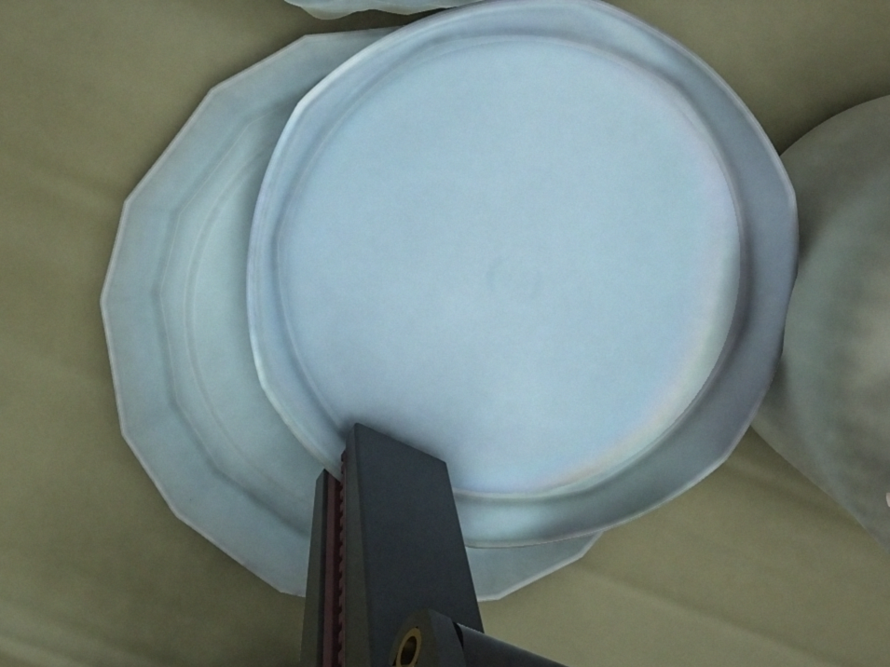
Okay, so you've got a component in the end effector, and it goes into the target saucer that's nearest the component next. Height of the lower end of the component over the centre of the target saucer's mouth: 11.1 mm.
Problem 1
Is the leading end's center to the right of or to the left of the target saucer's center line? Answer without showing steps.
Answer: Right

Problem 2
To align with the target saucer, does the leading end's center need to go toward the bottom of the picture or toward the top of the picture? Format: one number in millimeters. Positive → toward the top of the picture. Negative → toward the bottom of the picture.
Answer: -15.2

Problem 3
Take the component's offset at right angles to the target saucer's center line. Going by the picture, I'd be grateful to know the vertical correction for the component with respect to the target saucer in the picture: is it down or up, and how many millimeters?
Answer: Down, 15.2 mm

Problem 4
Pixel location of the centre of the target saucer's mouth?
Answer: (408, 338)

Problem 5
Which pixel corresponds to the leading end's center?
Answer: (513, 278)

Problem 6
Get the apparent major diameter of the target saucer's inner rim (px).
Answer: 594 px

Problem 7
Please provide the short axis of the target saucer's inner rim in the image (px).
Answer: 570 px

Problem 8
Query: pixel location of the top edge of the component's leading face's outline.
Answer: (519, 28)

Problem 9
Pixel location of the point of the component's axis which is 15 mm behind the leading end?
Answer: (523, 290)

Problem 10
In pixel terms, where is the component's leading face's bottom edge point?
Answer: (507, 500)

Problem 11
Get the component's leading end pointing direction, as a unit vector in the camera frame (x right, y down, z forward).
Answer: [-0.03, -0.24, 0.97]

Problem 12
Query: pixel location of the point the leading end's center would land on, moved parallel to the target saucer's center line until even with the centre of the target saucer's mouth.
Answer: (505, 271)

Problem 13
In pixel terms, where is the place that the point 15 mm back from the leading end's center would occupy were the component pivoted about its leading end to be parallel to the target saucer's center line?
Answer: (524, 289)
